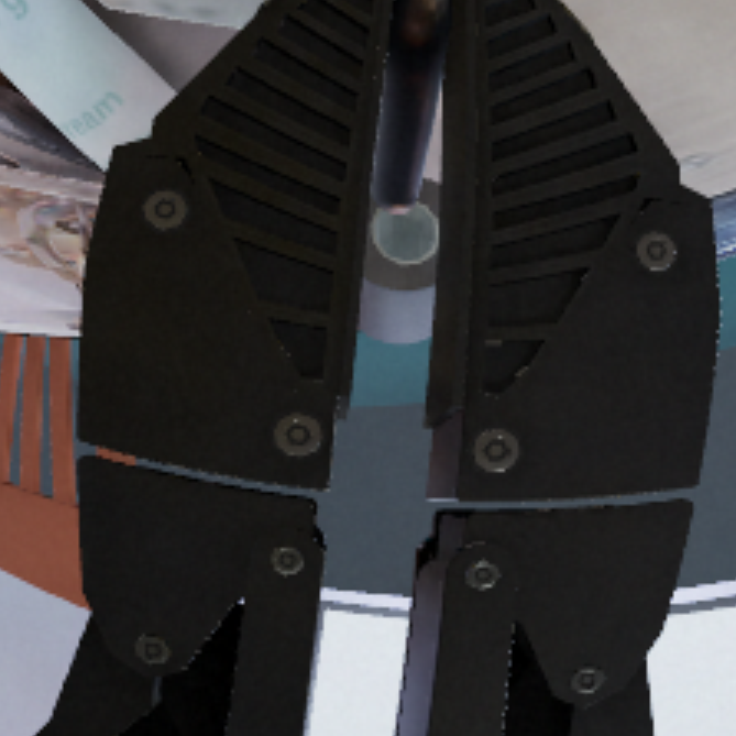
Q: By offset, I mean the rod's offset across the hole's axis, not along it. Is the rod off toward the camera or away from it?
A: toward
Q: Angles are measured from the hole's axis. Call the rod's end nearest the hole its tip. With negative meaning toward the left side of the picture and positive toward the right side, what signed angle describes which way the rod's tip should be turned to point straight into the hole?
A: +3°
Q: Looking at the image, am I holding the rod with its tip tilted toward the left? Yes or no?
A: Yes
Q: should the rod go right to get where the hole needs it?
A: yes
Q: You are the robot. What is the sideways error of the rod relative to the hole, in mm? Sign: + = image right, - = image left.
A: -3.2 mm
